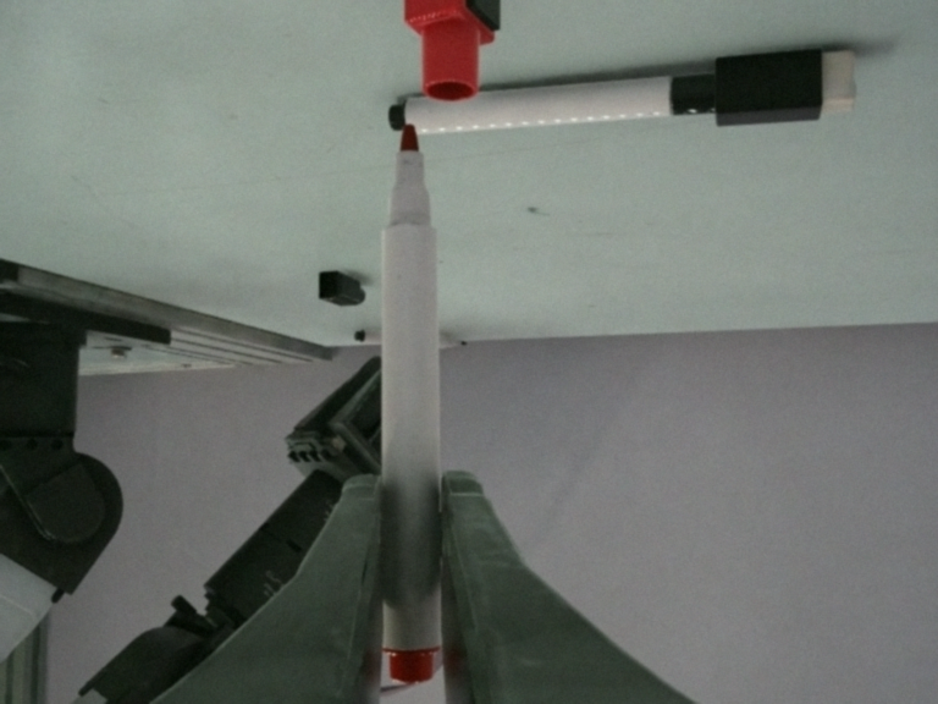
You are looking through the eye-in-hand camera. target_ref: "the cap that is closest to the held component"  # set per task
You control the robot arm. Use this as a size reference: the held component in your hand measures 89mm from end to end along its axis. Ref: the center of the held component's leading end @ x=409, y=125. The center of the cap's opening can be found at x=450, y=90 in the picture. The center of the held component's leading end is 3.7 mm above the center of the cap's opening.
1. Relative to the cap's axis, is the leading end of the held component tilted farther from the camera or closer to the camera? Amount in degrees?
1° farther
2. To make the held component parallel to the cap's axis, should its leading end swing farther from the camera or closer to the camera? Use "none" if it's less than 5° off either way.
none
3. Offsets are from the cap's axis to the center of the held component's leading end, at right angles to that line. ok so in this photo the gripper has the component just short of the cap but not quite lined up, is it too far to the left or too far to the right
too far to the left
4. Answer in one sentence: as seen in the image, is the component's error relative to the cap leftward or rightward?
Its error is leftward.
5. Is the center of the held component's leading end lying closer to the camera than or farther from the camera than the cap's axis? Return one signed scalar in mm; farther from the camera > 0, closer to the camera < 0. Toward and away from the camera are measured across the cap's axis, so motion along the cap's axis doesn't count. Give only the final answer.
6
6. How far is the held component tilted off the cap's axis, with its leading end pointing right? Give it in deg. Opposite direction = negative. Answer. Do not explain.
-1
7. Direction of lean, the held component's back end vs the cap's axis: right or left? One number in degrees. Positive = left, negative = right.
-1
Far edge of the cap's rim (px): x=449, y=99
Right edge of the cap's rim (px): x=473, y=91
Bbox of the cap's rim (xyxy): [427, 81, 473, 99]
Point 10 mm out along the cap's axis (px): x=450, y=150
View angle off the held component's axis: 69°
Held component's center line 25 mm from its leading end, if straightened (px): x=408, y=272
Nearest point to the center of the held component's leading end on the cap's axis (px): x=450, y=112
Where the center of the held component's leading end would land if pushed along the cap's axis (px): x=409, y=103
